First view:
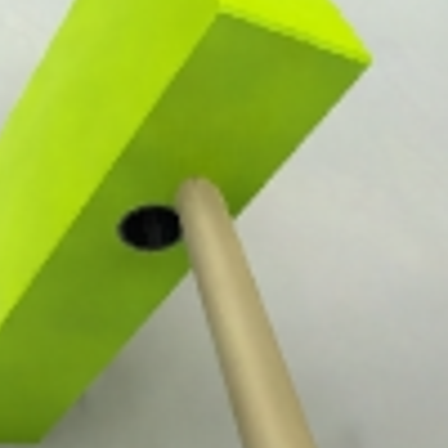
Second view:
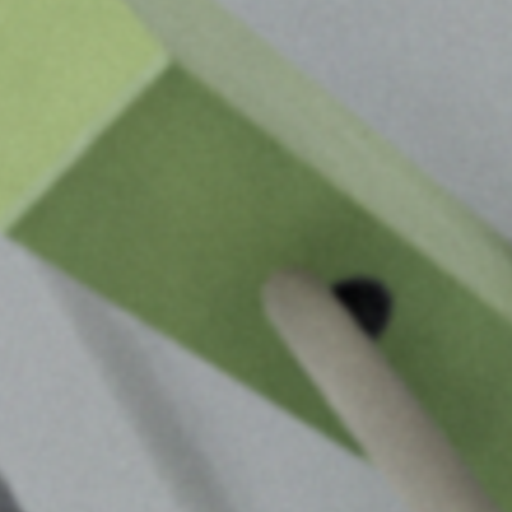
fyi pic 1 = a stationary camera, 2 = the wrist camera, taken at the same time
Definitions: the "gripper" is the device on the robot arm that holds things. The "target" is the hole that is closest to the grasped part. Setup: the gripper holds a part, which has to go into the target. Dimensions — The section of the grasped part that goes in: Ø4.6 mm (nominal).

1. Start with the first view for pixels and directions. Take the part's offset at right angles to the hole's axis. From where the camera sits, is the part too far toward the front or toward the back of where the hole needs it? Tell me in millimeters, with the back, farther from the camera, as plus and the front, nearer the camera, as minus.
-6.1 mm
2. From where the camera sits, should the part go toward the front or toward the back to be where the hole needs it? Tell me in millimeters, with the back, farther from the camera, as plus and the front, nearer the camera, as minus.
+6.1 mm
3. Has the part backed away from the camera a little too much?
No
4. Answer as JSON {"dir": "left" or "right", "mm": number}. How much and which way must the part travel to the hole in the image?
{"dir": "left", "mm": 5.0}
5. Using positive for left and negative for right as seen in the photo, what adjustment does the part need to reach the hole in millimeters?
+5.0 mm
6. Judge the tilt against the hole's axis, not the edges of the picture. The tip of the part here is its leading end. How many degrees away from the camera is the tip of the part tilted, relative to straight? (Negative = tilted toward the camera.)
3°
